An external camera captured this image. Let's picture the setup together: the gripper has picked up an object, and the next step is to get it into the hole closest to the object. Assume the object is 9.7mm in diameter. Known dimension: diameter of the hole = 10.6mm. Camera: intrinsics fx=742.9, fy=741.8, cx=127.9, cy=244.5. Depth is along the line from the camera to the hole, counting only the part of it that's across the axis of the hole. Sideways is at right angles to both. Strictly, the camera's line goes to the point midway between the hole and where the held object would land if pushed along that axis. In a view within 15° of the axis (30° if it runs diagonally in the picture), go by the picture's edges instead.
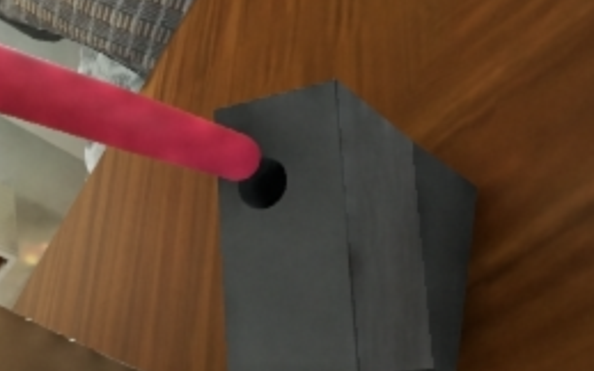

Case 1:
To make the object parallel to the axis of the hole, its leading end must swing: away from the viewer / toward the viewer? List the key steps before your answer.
If it were straight, the object would be seen about 29° from end-on
It's seen about 42° from end-on
Its back end leans 42 - 29 = 13° away from the viewer, so its leading end points toward the viewer
Final answer: Away

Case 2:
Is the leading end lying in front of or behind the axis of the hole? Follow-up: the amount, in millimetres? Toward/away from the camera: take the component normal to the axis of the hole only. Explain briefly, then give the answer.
Leading end at [247, 160], hole at [262, 182]
Gap along the axis ≈ 3.2 mm
Pushed straight in, it lands at [255, 164]
Its miss has a component of 14.0 px away from the viewer
Scale that way ≈ 4.51 px/mm
Offset = 14.0 / 4.51 = 3.1 mm
Final answer: Behind, 3.1 mm

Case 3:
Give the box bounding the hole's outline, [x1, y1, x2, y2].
[238, 156, 286, 209]

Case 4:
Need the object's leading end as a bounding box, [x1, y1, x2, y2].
[232, 140, 264, 181]

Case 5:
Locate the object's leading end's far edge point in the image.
[233, 154]

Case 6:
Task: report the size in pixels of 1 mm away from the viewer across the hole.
4.6

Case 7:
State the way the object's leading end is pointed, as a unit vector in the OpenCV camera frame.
[0.74, 0.14, 0.66]

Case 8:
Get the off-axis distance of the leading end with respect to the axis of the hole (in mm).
4.2 mm
